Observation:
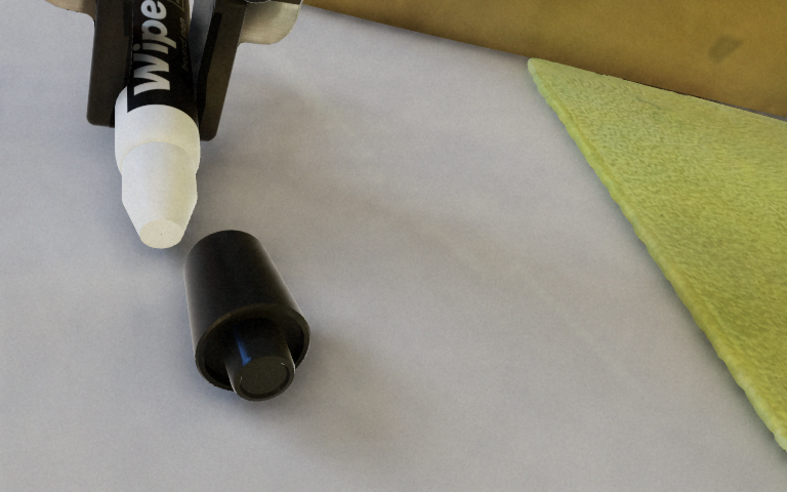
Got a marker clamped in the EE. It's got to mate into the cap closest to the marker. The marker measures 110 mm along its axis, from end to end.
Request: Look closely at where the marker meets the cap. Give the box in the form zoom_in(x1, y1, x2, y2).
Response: zoom_in(0, 20, 360, 380)
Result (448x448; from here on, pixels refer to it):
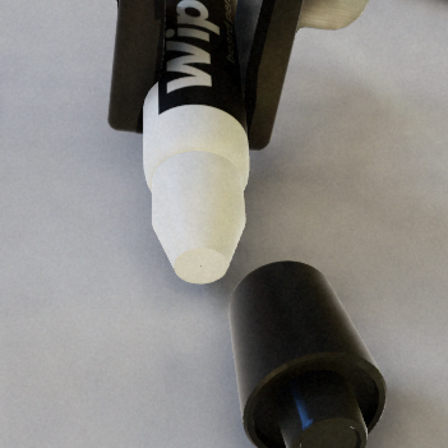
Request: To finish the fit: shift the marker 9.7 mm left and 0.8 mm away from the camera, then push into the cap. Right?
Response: No. That move goes the wrong way. Swing the marker's rear end 9° left and 10° away from the camera, pivoting on its leading end. Shift the marker 9.7 mm right and 0.8 mm away from the camera. Then slide it straight in.
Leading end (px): (200, 266)
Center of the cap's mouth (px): (281, 303)
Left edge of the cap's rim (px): (231, 317)
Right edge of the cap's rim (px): (329, 289)
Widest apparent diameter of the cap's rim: 102 px
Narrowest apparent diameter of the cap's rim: 77 px
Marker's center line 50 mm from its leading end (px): (194, 69)
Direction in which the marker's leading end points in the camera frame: [0.20, 0.73, -0.65]
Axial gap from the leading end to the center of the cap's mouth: 13.2 mm
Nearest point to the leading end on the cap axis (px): (264, 253)
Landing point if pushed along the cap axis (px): (214, 318)
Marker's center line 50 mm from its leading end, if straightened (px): (162, 115)
